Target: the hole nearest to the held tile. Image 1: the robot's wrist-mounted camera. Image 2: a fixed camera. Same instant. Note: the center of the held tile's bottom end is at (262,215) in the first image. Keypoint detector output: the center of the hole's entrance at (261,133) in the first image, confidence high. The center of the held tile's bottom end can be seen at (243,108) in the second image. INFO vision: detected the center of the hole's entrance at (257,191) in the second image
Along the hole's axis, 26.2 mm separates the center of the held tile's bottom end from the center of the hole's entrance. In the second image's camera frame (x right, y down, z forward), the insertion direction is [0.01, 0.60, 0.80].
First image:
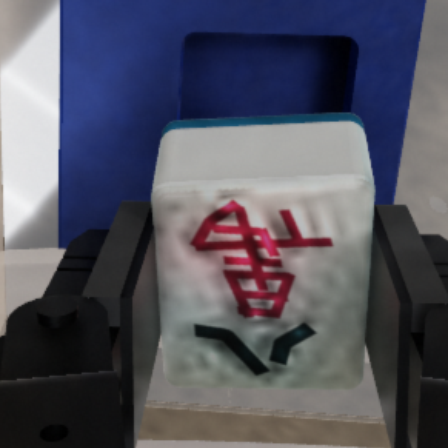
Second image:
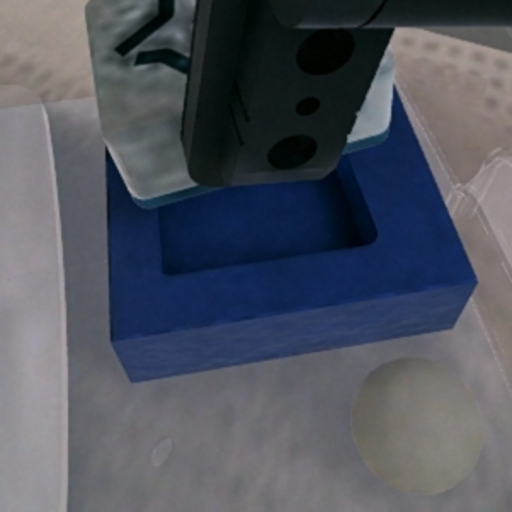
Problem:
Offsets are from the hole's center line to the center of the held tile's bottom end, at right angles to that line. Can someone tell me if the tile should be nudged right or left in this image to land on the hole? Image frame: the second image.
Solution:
It should be nudged right.
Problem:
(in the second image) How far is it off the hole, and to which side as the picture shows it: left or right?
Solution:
2 mm to the left
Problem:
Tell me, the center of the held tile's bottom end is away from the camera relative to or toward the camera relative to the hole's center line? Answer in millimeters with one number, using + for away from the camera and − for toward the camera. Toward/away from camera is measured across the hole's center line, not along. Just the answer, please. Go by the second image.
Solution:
-1
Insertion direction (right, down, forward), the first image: [0.03, -0.35, 0.94]
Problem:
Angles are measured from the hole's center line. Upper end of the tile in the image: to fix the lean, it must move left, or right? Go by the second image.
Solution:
right
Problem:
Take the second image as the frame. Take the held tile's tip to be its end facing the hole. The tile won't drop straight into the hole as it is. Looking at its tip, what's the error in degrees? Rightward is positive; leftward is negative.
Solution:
+6°
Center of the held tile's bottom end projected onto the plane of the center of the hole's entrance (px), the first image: (261,143)
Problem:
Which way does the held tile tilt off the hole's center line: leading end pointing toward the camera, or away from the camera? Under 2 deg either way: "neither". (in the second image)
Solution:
neither
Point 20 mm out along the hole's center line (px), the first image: (261,186)
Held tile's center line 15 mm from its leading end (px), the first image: (262,275)
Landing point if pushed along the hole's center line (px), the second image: (247,193)
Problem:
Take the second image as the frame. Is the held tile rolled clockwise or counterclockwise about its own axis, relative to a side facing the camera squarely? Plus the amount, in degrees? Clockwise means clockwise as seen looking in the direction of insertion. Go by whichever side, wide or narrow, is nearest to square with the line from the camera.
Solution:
Counterclockwise, 6 deg
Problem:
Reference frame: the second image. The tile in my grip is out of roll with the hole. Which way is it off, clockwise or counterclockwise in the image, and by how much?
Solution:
Counterclockwise, by 5°.
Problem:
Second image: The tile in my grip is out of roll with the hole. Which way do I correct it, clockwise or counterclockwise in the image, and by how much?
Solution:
Clockwise, by 5°.
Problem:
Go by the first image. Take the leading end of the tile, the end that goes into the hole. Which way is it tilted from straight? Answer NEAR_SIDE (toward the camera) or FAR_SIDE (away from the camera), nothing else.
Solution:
NEAR_SIDE
